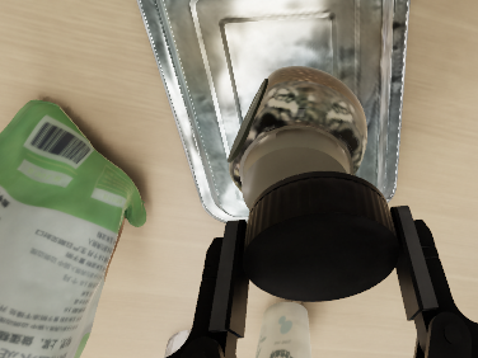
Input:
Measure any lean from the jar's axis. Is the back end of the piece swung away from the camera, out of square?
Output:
Yes
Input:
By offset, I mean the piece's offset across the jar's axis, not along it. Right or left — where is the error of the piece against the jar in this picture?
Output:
Right
